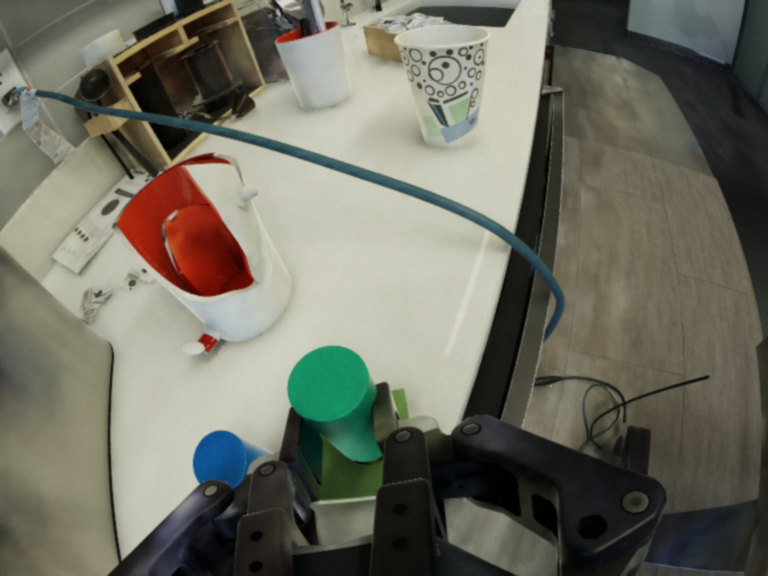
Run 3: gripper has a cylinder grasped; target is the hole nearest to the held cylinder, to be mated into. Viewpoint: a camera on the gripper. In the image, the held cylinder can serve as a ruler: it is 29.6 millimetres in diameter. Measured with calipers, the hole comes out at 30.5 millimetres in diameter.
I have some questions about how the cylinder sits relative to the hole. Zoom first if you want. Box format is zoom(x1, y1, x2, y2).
zoom(300, 340, 440, 480)
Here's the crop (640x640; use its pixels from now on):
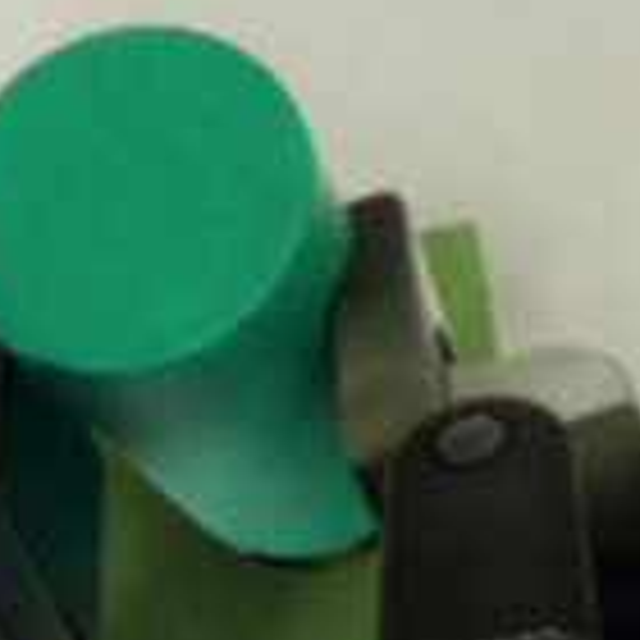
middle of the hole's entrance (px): (310, 436)
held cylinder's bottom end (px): (297, 426)
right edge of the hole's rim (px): (448, 431)
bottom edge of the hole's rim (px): (307, 570)
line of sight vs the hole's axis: 17 deg
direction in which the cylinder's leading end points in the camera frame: [0.18, 0.64, 0.75]
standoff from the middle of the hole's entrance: 6.0 mm
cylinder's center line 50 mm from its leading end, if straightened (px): (164, 285)
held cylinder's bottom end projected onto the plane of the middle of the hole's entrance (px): (309, 438)
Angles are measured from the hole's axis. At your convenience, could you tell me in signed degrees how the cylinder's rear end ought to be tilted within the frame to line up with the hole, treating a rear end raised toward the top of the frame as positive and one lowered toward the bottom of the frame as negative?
-4°
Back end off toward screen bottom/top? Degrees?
Toward screen top, 4°
